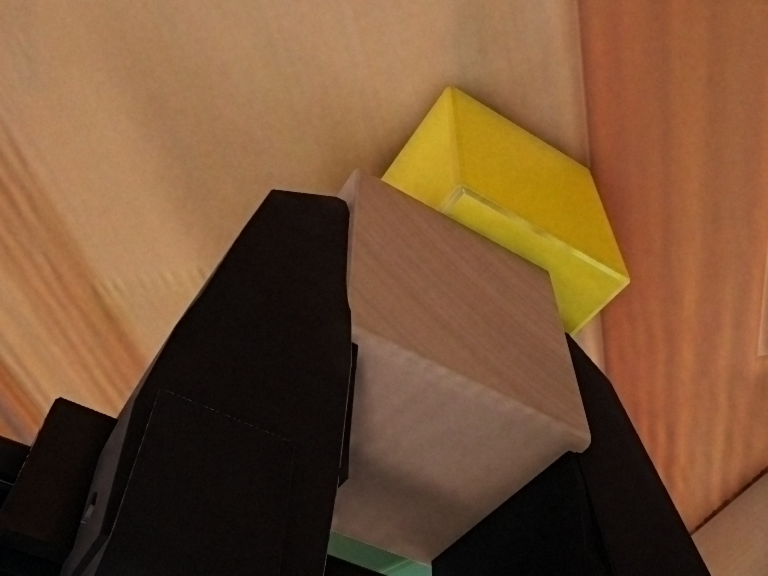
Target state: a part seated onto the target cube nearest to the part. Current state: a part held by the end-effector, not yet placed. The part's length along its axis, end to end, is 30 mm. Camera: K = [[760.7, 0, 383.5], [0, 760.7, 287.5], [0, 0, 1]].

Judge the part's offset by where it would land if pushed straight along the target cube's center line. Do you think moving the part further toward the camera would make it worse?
Yes
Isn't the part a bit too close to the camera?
Yes
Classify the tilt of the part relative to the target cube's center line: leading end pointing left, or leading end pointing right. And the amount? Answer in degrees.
0°
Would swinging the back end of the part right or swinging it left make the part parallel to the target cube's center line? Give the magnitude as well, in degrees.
0°
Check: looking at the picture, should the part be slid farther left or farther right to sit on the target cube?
Farther right
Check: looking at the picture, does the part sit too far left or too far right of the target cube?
Too far left
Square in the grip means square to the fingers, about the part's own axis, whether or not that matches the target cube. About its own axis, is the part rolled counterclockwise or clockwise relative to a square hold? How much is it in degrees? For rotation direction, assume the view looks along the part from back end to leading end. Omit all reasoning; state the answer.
1° counterclockwise
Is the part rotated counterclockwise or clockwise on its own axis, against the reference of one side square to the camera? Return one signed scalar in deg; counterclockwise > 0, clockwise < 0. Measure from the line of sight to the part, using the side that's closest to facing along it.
-32
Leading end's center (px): (397, 293)
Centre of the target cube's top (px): (485, 305)
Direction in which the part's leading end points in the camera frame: [0.02, -0.62, 0.78]
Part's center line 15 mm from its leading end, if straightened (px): (396, 371)
